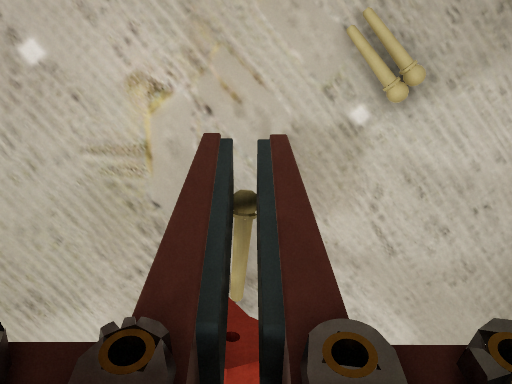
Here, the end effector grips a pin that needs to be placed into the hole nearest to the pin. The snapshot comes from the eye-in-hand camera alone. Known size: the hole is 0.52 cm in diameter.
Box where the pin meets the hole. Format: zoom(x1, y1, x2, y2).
zoom(120, 114, 390, 384)
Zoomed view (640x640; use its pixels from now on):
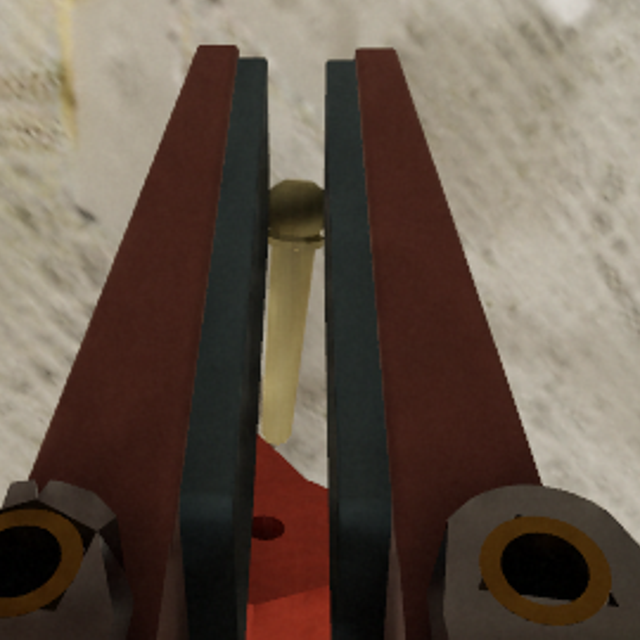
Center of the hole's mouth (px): (264, 527)
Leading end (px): (275, 440)
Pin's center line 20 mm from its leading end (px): (291, 269)
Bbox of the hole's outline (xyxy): [243, 515, 284, 540]
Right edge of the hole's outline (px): (285, 529)
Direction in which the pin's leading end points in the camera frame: [-0.09, 0.98, 0.16]
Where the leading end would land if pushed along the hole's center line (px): (265, 558)

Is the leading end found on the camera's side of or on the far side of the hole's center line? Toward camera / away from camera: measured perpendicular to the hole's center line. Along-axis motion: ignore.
Camera's side

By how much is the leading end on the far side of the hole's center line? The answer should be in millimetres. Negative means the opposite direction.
-6.0

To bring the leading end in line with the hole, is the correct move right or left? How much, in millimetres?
0.4 mm left

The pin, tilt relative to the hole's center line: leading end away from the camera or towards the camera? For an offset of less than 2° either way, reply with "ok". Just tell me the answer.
Towards

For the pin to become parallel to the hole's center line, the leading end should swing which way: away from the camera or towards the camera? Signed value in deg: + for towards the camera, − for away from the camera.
-7
